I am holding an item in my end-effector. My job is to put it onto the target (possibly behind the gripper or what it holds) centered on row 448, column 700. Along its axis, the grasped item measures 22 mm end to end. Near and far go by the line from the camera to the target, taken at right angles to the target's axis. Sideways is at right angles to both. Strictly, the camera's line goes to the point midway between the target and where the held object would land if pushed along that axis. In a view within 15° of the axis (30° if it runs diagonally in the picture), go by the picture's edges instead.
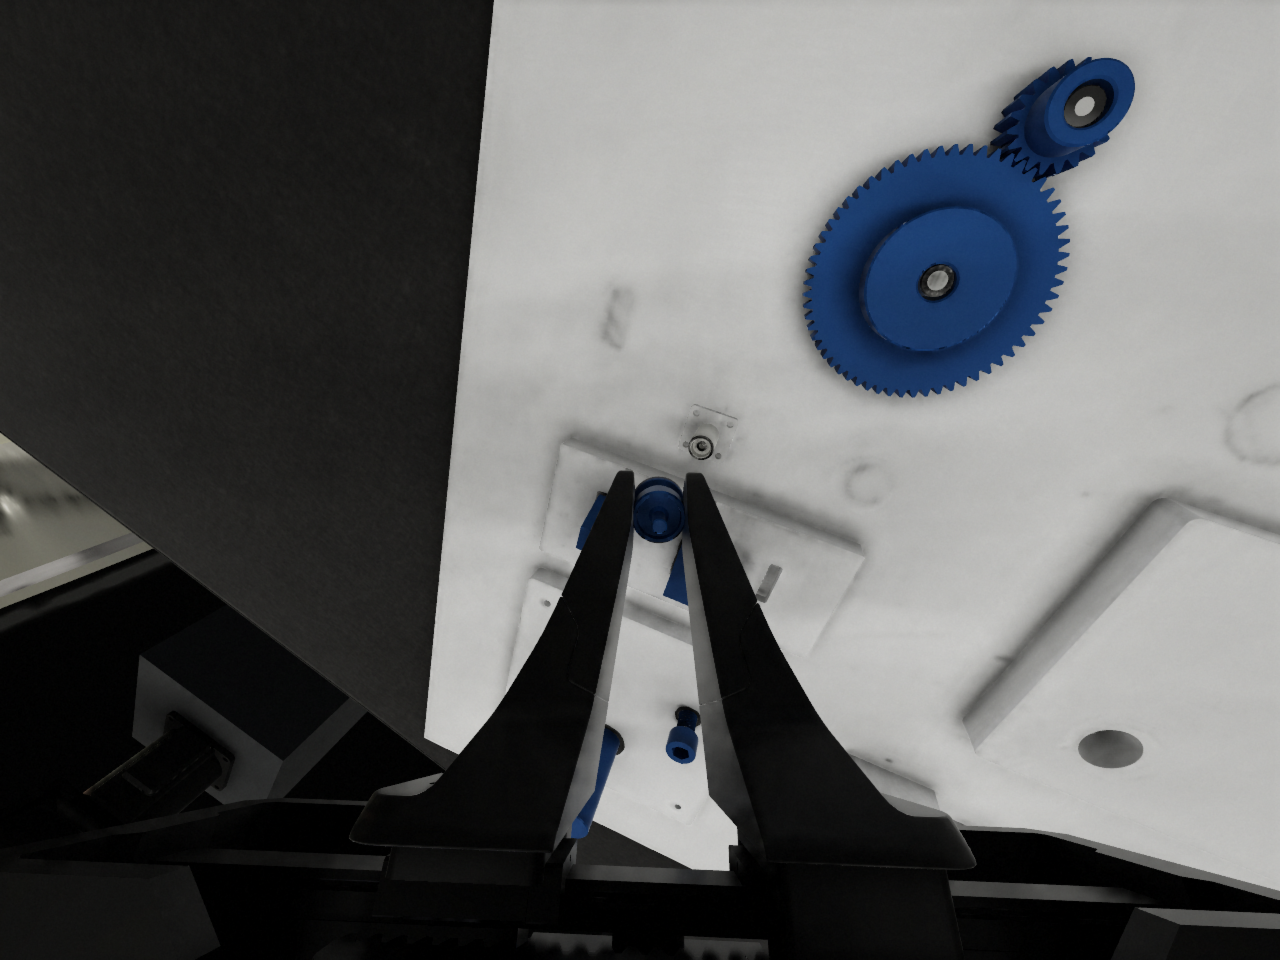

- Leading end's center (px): (658, 502)
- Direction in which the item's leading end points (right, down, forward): [0.03, -0.21, 0.98]
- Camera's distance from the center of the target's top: 15.5 cm
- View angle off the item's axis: 15 deg
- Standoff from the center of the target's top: 0.033 m
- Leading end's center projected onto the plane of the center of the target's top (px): (681, 461)

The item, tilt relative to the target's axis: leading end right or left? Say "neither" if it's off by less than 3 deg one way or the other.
Left

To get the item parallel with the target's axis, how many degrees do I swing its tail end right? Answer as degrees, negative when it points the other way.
-8

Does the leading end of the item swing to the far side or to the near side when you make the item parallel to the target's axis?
Near side

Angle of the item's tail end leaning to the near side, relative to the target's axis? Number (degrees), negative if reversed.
15

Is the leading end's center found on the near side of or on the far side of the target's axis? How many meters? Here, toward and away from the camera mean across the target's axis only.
Far side, 0.008 m

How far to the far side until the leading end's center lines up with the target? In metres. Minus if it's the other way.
-0.008
